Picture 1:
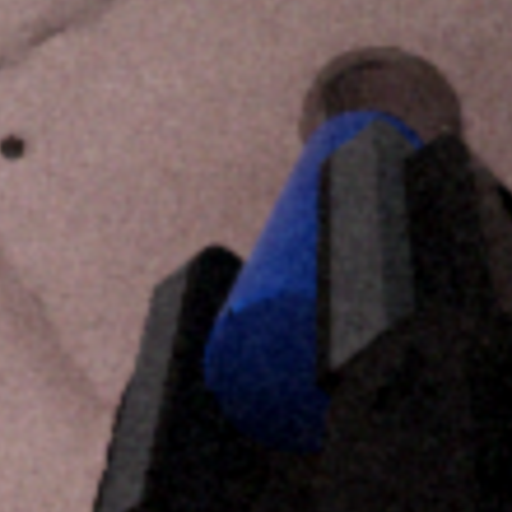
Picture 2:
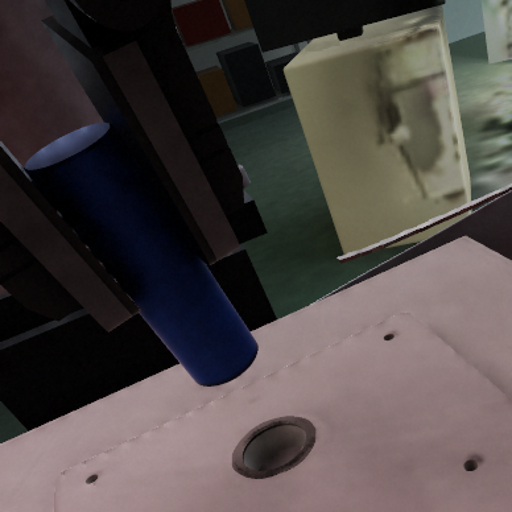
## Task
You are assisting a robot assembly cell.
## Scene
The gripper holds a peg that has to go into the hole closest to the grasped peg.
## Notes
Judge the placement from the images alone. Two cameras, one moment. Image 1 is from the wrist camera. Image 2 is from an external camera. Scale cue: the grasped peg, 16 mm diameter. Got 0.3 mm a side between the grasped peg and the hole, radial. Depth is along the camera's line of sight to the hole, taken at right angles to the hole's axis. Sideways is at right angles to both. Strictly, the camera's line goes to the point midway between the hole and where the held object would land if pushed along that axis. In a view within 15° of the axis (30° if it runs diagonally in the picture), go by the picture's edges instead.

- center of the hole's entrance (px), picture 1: (382, 129)
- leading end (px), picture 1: (366, 172)
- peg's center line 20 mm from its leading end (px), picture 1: (343, 239)
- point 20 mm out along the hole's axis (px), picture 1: (373, 161)
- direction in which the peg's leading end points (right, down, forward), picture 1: [0.10, -0.35, 0.93]
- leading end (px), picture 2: (226, 361)
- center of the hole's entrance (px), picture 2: (274, 446)
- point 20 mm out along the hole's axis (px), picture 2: (241, 385)
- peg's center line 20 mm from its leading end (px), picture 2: (174, 290)
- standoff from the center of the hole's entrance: 26.7 mm
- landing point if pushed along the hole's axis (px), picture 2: (272, 445)
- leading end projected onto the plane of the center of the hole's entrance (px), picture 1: (379, 128)

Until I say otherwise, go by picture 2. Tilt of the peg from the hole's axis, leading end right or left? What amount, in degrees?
6° right

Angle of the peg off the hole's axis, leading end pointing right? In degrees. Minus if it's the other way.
6

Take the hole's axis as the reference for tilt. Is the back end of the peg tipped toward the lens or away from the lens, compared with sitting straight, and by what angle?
Toward the lens, 4°

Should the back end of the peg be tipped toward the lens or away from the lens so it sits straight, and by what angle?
Away from the lens, 4°

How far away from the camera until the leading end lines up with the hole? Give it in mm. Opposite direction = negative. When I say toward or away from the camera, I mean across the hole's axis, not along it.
-0.4

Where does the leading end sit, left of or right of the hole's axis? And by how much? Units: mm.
0.3 mm left

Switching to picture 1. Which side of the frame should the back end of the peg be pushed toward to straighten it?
Right

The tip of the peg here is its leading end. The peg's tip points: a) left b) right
b
